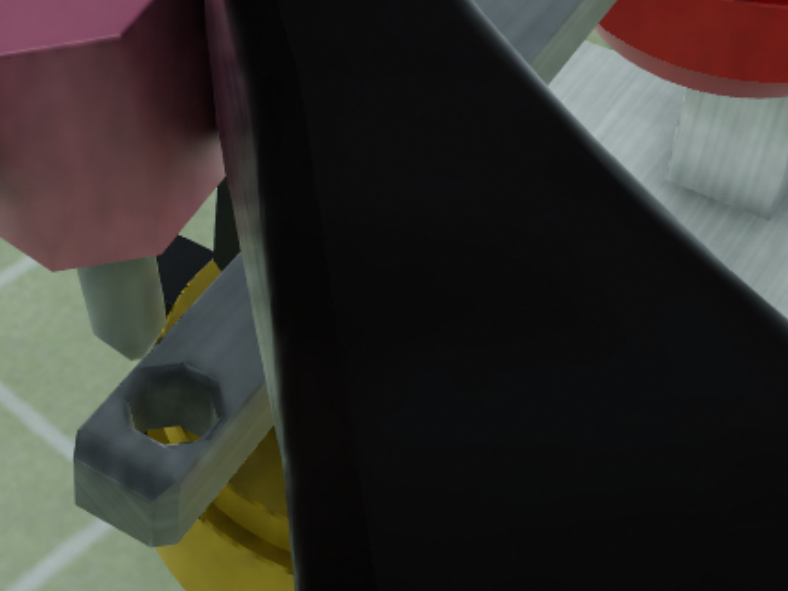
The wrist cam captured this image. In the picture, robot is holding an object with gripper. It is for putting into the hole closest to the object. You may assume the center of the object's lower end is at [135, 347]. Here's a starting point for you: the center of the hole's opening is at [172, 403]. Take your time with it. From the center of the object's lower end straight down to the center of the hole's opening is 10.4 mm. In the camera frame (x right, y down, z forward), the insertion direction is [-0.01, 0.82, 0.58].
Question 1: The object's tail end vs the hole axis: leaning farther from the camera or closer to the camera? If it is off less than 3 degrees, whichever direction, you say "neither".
Closer
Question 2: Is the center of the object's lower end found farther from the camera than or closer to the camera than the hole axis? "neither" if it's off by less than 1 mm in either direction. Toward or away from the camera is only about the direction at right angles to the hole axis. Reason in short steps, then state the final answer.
Lower end at [135, 347], hole at [172, 403]
Gap along the axis ≈ 10.4 mm
Pushed straight in, it lands at [133, 447]
Its miss has a component of 44.9 px closer to the camera
Scale that way ≈ 10.54 px/mm
Offset = 44.9 / 10.54 = 4.3 mm
=> Closer
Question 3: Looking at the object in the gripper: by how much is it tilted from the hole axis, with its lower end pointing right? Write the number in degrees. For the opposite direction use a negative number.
6
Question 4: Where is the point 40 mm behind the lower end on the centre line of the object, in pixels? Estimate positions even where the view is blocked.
[61, 16]
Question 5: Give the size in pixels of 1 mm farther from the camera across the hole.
10.3
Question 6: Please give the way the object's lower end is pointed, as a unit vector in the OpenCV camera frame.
[0.10, 0.60, 0.80]
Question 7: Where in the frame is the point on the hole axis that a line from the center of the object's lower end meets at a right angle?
[176, 304]
